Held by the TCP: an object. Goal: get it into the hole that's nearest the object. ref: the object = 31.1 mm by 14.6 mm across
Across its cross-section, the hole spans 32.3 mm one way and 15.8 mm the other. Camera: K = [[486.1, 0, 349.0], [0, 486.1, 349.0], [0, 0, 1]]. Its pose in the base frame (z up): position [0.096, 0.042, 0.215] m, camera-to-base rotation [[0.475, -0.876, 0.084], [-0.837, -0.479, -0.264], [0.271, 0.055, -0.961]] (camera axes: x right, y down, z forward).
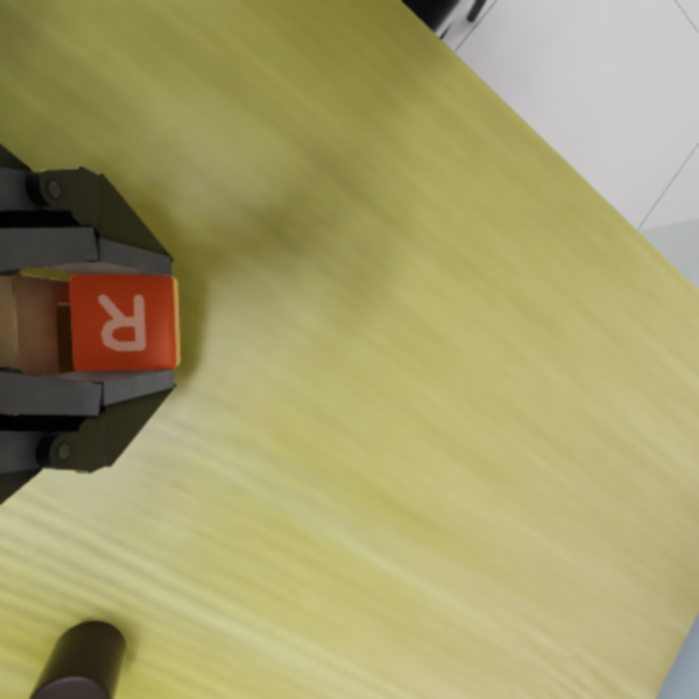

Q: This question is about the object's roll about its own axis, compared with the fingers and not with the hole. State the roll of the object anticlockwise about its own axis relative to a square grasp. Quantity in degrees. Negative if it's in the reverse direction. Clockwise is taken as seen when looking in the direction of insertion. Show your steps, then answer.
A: Across its leading end, its midline runs from (74,275) to (79,370)
Square in the fingers, that would run from (74,275) to (79,370)
So it's rolled about 0°
Answer: 0
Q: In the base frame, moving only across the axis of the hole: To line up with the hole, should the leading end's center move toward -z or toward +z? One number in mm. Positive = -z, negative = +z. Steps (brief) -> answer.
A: Move toward the bottom of the picture ≈ 9.5 mm, along [-0.87, -0.49, 0.03]
Move further from the camera ≈ 1.9 mm, along [0.10, -0.24, -0.96]
z: 9.5 × 0.03 + 1.9 × -0.96 = -1.5 mm
Answer: 1.5
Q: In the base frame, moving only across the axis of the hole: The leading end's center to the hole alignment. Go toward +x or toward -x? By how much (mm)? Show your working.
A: Move toward the bottom of the picture ≈ 9.5 mm, along [-0.87, -0.49, 0.03]
Move further from the camera ≈ 1.9 mm, along [0.10, -0.24, -0.96]
x: 9.5 × -0.87 + 1.9 × 0.1 = -8.1 mm
Answer: -x, 8.1 mm
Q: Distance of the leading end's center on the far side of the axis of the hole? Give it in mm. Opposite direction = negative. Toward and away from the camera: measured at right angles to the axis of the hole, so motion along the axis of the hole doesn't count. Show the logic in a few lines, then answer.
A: Leading end at (76,323), hole at (72,352)
Gap along the axis ≈ 2.9 mm
Pushed straight in, it lands at (68,323)
Its miss has a component of 3.2 px nearer to the camera
Scale that way ≈ 1.72 px/mm
Offset = 3.2 / 1.72 = 1.9 mm
Answer: -1.9
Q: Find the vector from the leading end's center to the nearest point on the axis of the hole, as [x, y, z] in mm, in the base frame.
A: [-8.1, -5.2, -1.5]
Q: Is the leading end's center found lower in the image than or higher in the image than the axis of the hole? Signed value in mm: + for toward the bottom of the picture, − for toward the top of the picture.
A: -9.5
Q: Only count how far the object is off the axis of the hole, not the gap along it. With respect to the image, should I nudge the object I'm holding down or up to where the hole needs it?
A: down
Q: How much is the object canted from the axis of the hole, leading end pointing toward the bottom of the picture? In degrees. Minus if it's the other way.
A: 1
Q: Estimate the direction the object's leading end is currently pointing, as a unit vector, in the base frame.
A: [-0.50, 0.86, -0.06]
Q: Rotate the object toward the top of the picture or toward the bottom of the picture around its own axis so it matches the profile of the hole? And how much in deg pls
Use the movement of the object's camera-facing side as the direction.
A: 0 degrees
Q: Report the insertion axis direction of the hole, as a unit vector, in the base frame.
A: [-0.48, 0.83, -0.26]
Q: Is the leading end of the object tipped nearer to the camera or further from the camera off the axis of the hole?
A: Nearer
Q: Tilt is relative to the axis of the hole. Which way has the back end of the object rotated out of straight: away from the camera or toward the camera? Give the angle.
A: Away from the camera, 12°
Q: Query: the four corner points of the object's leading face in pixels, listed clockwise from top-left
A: (67,273), (81,277), (85,368), (71,372)
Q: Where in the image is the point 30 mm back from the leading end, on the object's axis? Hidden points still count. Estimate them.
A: (173,322)
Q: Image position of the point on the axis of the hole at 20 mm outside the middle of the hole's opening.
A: (132,351)
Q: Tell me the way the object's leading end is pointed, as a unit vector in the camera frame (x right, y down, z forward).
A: [-0.98, 0.03, -0.22]
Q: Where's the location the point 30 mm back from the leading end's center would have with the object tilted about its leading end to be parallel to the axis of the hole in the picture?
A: (169,322)
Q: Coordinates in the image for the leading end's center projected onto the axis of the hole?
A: (80,352)
